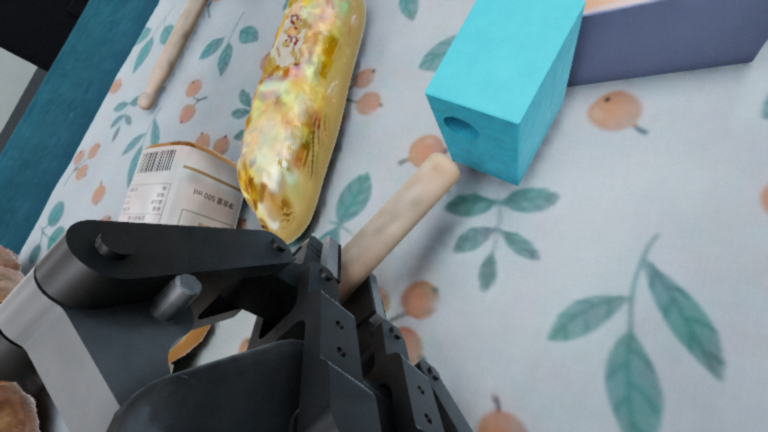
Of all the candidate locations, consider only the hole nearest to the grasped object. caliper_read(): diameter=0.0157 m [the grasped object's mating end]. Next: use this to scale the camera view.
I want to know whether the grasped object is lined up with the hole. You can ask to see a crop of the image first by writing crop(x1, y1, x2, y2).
crop(330, 70, 560, 300)
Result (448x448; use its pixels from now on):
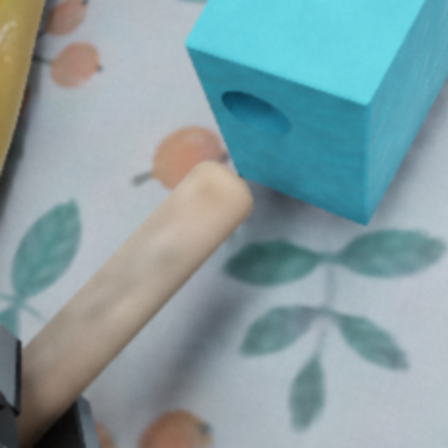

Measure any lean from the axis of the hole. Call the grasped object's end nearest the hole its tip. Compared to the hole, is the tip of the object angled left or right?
Right.

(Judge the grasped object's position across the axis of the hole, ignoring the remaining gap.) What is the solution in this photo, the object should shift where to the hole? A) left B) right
A

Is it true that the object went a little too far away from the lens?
No

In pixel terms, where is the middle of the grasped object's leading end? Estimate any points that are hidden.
(235, 176)

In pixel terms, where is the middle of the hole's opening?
(256, 113)

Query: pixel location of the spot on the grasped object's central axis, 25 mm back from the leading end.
(157, 259)

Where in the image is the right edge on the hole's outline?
(290, 131)

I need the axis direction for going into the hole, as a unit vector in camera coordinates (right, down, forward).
[0.49, -0.87, 0.06]

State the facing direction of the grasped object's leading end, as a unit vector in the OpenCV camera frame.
[0.69, -0.73, 0.05]

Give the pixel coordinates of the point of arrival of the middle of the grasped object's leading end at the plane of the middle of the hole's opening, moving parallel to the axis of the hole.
(271, 112)
